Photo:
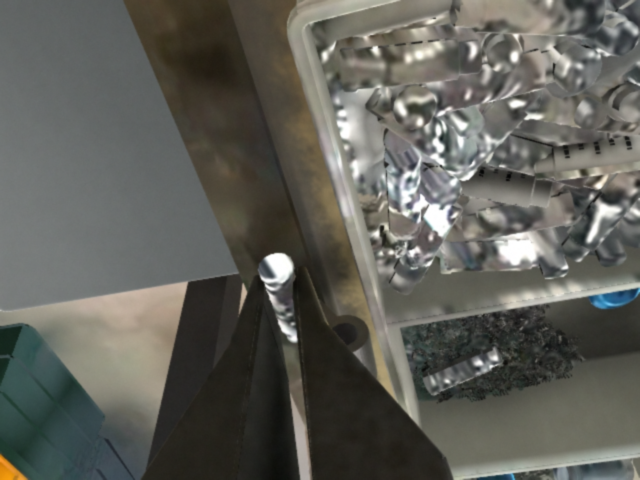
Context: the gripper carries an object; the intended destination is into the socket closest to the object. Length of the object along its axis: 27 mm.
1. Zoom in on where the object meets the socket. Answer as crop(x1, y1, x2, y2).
crop(190, 230, 400, 440)
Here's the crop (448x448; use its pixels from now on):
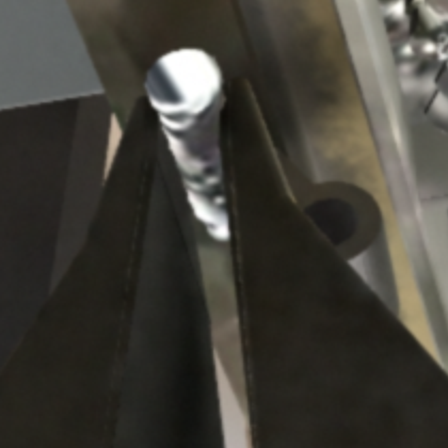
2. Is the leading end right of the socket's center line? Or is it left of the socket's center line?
Left
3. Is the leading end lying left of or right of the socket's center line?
Left
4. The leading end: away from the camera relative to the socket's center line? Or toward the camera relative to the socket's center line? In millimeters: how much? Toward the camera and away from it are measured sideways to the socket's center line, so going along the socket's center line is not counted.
Toward, 5 mm
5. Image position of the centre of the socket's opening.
[327, 222]
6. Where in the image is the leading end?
[231, 223]
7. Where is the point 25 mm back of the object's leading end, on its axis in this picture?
[185, 85]
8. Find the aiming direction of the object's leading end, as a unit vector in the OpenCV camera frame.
[0.19, 0.74, 0.65]
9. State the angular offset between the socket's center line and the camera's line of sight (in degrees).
41°
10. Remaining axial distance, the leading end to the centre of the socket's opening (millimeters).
11 mm
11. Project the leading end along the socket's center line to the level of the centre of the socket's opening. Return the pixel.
[247, 275]
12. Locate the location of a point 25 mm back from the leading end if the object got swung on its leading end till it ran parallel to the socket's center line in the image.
[186, 84]
